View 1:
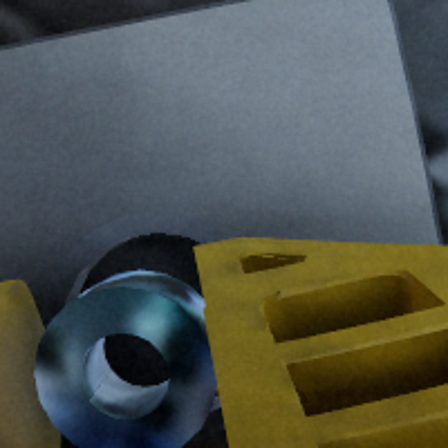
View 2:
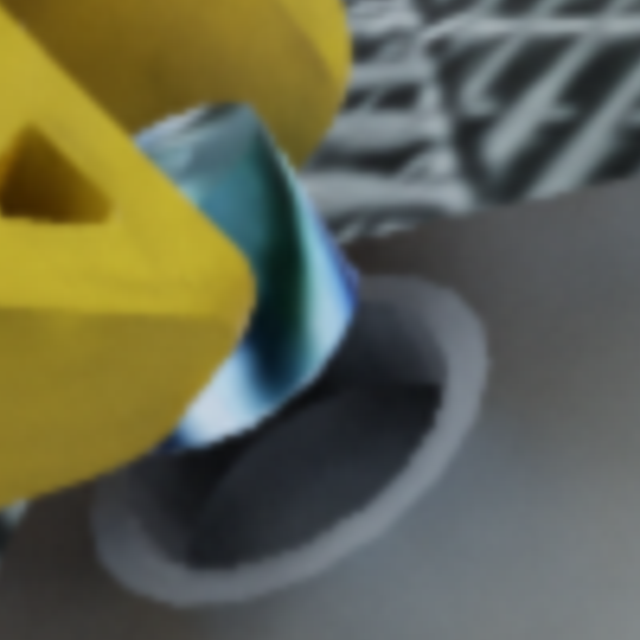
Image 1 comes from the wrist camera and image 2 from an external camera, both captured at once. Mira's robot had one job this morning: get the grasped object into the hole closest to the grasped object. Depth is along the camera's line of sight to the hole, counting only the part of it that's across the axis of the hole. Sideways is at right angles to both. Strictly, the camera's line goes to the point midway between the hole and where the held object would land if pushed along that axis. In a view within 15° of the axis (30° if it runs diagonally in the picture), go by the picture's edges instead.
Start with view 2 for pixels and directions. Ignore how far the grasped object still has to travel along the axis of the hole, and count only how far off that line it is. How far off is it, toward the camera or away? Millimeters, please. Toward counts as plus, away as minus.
-1.8 mm

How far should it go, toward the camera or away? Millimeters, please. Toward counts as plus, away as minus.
+1.8 mm

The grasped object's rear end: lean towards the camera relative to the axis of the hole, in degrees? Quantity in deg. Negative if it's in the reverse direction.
-4

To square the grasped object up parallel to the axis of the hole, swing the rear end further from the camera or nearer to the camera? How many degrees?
Nearer, 4 degrees
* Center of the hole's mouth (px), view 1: (159, 331)
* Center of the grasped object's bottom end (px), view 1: (144, 347)
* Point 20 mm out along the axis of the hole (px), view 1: (138, 361)
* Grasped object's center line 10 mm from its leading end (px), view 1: (129, 369)
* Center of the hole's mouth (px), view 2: (279, 424)
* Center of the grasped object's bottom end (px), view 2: (237, 358)
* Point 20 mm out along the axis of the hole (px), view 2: (113, 175)
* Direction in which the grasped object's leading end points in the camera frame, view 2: [0.42, 0.74, 0.52]
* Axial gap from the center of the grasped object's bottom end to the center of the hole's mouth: 4.7 mm
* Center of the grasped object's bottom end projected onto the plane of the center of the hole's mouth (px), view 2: (273, 410)
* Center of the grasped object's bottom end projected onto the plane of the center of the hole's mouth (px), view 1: (148, 341)
